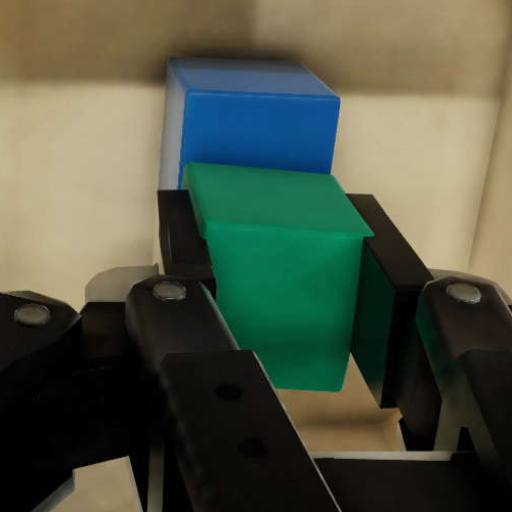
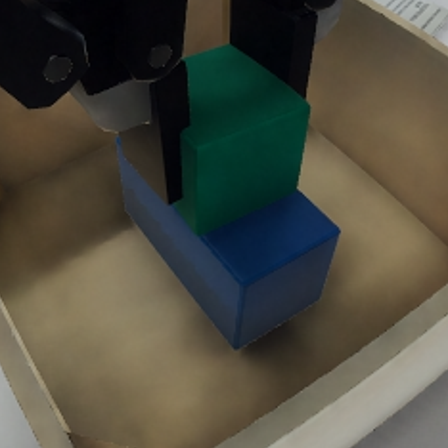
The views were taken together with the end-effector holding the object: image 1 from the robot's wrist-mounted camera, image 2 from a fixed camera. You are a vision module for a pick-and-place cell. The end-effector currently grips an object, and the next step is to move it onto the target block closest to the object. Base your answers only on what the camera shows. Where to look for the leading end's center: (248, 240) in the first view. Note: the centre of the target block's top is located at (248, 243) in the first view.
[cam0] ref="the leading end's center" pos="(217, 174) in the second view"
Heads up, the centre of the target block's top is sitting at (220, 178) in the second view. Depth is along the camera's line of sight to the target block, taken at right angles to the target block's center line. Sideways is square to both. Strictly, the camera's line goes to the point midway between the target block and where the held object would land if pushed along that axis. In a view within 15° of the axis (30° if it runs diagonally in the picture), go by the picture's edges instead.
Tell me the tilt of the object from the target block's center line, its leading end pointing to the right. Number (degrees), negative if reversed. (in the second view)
0
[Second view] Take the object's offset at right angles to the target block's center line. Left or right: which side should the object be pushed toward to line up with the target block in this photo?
right
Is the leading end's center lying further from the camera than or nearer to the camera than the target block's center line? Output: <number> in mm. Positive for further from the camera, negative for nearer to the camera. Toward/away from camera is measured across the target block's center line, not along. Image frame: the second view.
0.6
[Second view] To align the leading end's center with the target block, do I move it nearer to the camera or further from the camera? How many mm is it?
Nearer, 0.6 mm
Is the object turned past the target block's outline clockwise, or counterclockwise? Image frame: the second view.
clockwise
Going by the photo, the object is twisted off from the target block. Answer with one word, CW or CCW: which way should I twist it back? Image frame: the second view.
CCW
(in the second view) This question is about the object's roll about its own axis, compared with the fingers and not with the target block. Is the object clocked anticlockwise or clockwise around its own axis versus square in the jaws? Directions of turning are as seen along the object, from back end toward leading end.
Clockwise
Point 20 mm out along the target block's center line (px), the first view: (268, 290)
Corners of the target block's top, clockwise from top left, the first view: (184, 90), (343, 96), (304, 378), (162, 376)
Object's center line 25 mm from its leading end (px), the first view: (273, 302)
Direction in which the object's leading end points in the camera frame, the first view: [-0.08, -0.35, 0.93]
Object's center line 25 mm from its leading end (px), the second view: (218, 97)
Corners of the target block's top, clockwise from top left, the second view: (112, 136), (202, 98), (343, 229), (243, 289)
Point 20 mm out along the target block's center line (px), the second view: (220, 117)
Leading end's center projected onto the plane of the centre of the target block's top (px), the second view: (217, 176)
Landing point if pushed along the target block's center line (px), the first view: (247, 238)
